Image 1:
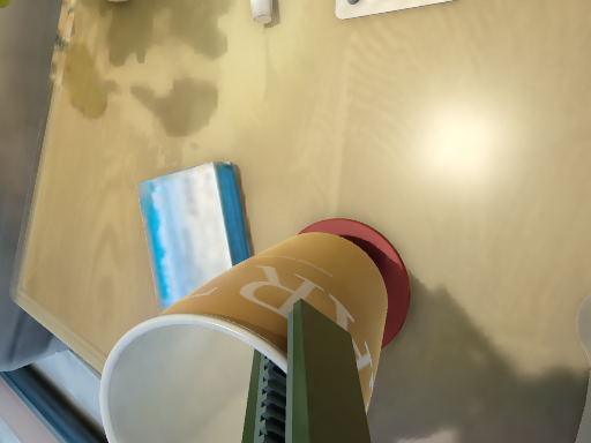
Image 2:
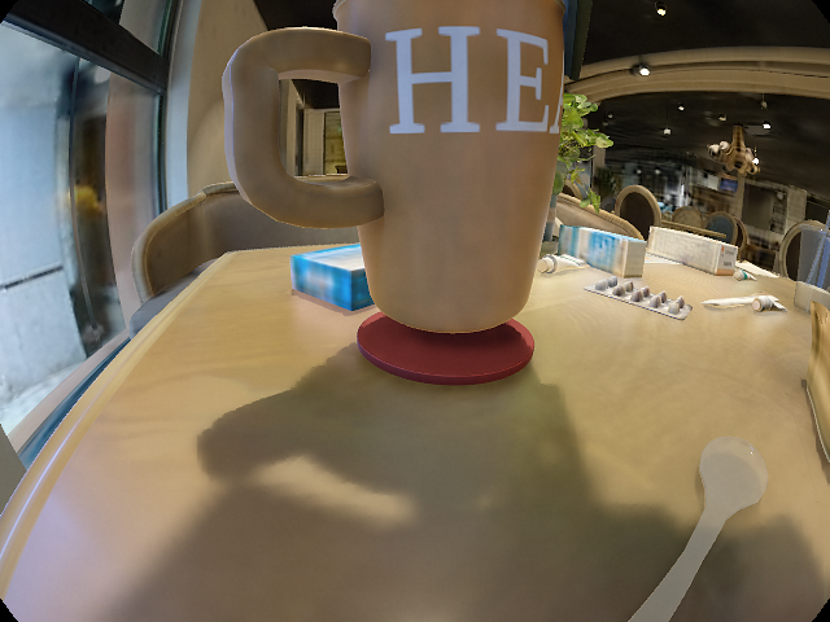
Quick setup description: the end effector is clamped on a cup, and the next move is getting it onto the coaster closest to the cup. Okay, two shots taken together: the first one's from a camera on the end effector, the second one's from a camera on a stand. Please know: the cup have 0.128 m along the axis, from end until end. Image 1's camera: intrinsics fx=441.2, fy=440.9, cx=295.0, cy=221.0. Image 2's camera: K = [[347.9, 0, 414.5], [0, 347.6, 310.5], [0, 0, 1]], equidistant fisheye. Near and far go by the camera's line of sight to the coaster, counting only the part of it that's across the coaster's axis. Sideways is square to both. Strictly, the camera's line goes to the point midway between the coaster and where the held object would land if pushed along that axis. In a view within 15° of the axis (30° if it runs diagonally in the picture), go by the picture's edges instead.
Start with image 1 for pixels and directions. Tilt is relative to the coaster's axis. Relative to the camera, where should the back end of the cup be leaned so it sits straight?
Away from the camera
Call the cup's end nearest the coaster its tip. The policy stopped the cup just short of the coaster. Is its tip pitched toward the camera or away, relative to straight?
Its tip is pitched away from the camera.
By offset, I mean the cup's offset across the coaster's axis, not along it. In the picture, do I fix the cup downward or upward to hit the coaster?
Fix it downward in the picture.
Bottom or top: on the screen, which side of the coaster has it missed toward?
top
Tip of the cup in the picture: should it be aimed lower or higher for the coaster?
lower
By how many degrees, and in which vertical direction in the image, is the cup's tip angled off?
12° up
